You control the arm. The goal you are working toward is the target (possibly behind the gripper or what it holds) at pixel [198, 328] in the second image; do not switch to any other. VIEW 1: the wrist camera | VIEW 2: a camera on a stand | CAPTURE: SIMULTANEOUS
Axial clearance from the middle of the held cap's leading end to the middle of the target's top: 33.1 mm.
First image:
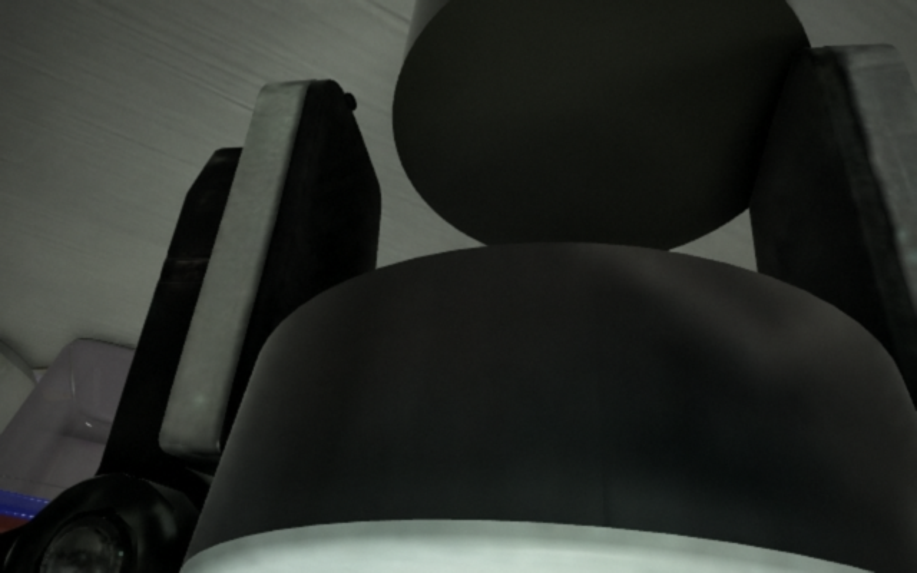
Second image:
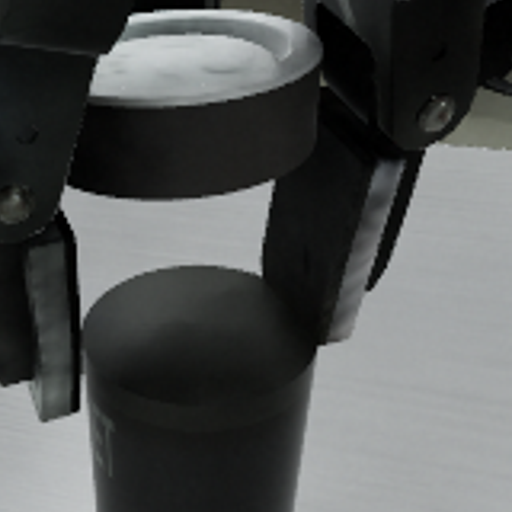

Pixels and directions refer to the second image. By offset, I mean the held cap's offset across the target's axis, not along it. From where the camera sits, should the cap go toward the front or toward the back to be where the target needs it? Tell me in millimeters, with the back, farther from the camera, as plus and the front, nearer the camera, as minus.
-1.3 mm
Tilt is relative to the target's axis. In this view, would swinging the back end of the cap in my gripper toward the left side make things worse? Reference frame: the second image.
Yes
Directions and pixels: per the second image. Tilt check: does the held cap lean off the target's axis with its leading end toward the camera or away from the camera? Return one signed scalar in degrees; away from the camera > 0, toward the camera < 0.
-3
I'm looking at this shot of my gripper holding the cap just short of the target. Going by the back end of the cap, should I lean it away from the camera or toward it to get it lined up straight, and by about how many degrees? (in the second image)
Toward the camera, 3°
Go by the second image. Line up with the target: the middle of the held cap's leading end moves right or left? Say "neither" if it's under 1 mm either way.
right
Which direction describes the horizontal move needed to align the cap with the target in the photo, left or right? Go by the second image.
Right
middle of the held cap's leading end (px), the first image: (554, 446)
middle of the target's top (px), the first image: (591, 142)
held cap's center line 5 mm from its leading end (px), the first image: (553, 521)
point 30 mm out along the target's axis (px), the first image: (605, 423)
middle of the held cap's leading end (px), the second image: (173, 140)
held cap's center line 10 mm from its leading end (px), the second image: (171, 70)
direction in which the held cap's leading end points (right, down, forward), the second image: [0.08, 0.78, 0.63]
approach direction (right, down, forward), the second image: [0.05, 0.74, 0.67]
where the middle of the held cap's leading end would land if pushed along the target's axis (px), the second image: (172, 323)
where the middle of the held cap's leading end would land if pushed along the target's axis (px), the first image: (554, 121)
